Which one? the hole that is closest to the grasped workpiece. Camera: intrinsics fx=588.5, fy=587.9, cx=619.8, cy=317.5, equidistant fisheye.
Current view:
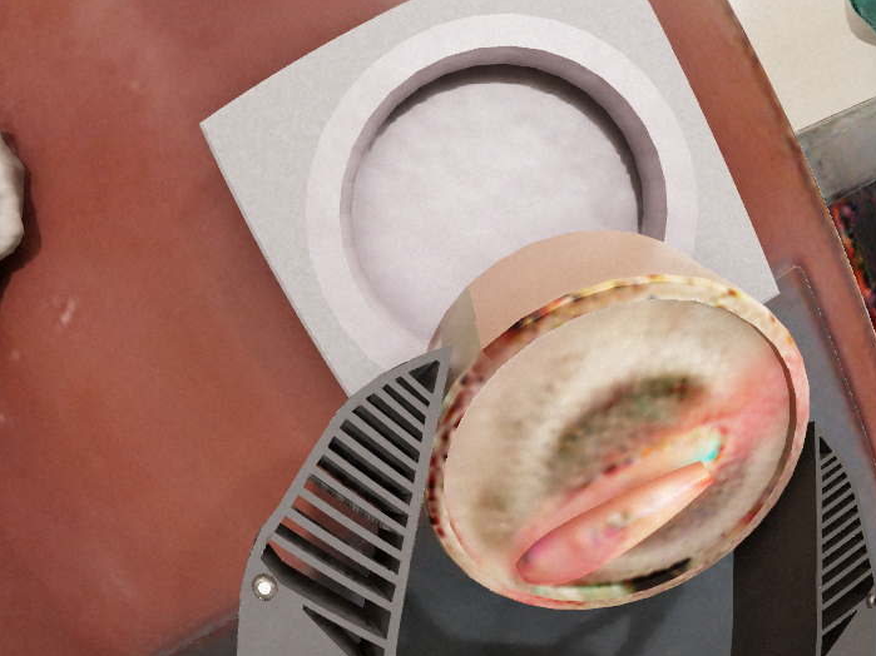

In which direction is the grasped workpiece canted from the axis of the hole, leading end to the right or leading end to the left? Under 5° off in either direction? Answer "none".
none
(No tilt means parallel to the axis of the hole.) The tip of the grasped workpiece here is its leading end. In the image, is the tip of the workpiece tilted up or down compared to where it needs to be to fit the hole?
up
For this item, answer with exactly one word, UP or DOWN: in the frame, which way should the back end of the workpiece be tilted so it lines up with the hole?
UP
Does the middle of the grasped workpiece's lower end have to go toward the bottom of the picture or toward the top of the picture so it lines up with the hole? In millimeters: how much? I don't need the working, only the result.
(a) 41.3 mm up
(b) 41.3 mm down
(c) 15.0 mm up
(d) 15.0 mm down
a
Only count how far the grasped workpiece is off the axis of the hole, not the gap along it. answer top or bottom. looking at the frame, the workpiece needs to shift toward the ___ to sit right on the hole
top
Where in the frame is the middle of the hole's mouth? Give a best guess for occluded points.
[507, 211]
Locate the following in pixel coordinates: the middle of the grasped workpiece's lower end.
[587, 390]
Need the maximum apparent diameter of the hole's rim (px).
331 px
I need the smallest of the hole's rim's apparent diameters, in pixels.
324 px
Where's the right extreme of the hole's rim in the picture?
[667, 209]
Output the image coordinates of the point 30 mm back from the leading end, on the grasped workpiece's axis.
[630, 467]
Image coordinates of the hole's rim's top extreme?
[508, 45]
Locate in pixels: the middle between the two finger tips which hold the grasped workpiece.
[631, 337]
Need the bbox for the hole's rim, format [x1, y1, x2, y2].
[340, 46, 666, 374]
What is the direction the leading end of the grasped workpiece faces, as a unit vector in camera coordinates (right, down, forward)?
[-0.32, -0.39, 0.86]
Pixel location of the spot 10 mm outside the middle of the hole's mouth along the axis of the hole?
[512, 211]
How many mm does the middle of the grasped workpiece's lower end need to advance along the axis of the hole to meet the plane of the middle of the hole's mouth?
Hard to tell when looking along the axis: probably 6 to 20 mm. A look from the side would settle it.
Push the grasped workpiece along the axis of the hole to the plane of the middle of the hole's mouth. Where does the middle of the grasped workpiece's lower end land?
[578, 378]
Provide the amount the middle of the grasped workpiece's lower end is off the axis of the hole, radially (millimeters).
44.4 mm
